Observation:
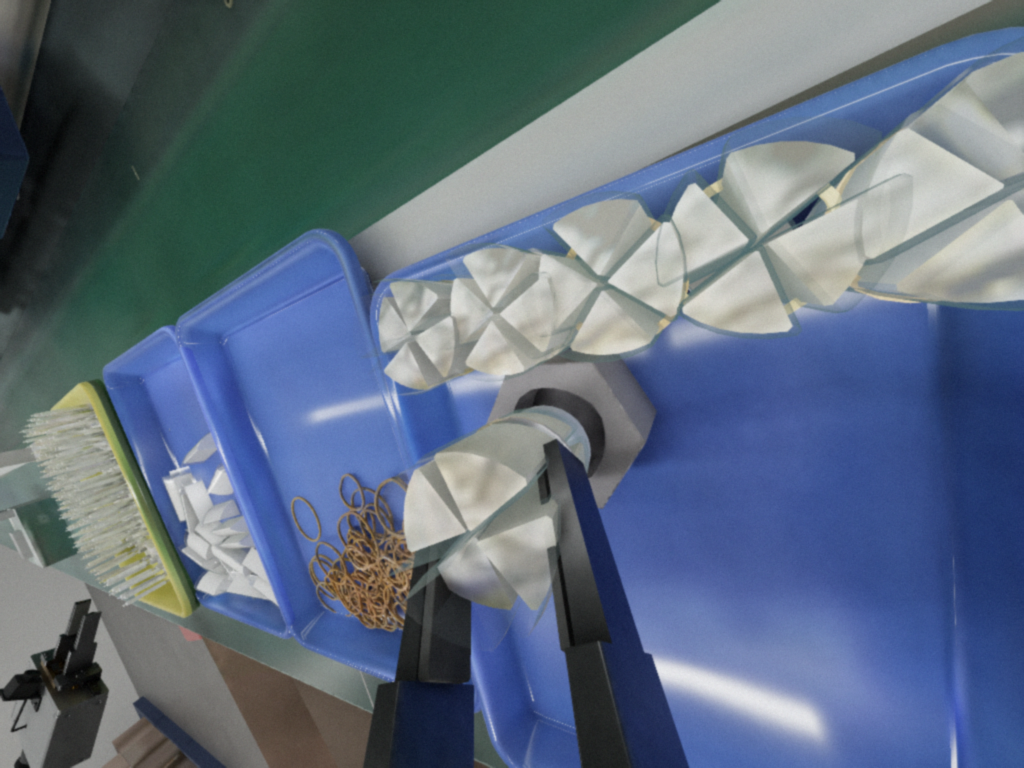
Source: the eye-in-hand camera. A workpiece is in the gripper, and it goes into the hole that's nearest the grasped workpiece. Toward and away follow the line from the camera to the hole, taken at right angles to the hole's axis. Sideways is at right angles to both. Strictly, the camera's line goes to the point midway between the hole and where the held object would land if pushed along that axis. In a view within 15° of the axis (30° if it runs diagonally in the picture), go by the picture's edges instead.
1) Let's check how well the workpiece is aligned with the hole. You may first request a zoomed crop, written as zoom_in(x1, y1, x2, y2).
zoom_in(250, 270, 610, 630)
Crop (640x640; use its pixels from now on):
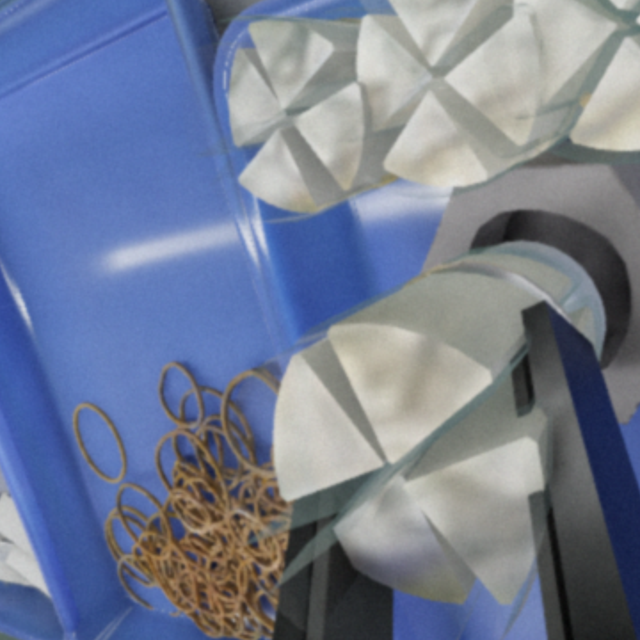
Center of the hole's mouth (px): (542, 295)
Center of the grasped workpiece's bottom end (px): (527, 316)
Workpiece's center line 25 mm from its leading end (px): (495, 354)
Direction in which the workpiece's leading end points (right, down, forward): [0.34, -0.13, 0.93]
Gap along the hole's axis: 5 mm
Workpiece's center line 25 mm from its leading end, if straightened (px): (480, 366)
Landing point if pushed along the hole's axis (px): (535, 308)
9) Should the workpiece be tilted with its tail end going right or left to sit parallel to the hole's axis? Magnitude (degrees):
1° left
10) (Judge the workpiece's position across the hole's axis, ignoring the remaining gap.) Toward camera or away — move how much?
4 mm toward the camera.
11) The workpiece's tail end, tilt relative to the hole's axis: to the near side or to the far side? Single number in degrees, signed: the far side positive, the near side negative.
-10
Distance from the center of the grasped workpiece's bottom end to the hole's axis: 4 mm
